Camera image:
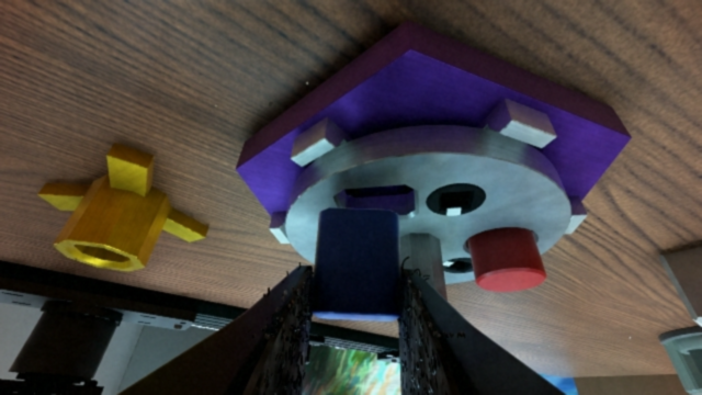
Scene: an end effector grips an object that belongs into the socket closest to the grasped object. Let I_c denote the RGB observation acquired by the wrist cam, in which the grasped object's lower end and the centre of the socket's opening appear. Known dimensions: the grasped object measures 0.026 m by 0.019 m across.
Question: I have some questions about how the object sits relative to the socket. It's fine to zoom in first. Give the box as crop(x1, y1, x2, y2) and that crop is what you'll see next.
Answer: crop(230, 170, 440, 380)
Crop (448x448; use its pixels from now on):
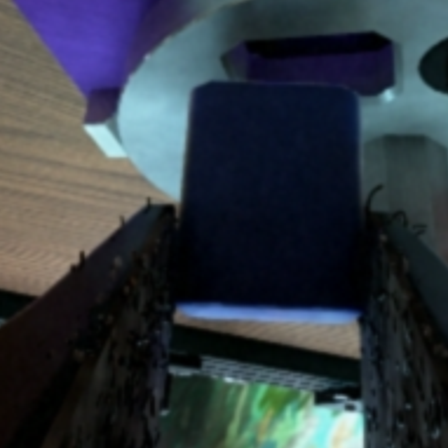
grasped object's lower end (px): (274, 103)
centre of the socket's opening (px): (313, 75)
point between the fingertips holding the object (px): (270, 241)
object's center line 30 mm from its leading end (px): (268, 300)
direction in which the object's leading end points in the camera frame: [0.04, -0.90, 0.43]
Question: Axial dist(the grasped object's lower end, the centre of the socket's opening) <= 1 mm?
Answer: no
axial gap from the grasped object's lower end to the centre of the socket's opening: 0.0075 m
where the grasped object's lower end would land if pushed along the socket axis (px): (276, 64)
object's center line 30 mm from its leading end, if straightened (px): (267, 294)
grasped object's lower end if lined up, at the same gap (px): (313, 113)
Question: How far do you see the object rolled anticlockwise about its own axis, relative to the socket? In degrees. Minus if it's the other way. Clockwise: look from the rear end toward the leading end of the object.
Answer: -11
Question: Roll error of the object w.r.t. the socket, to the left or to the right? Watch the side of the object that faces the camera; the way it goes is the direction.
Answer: right
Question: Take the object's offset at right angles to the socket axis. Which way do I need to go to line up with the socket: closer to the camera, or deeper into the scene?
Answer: Deeper into the scene.
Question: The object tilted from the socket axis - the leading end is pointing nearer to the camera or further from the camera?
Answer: nearer
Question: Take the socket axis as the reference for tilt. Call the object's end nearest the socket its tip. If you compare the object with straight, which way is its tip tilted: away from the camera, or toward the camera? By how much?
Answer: Toward the camera, 9 degrees
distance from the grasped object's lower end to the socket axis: 0.0071 m
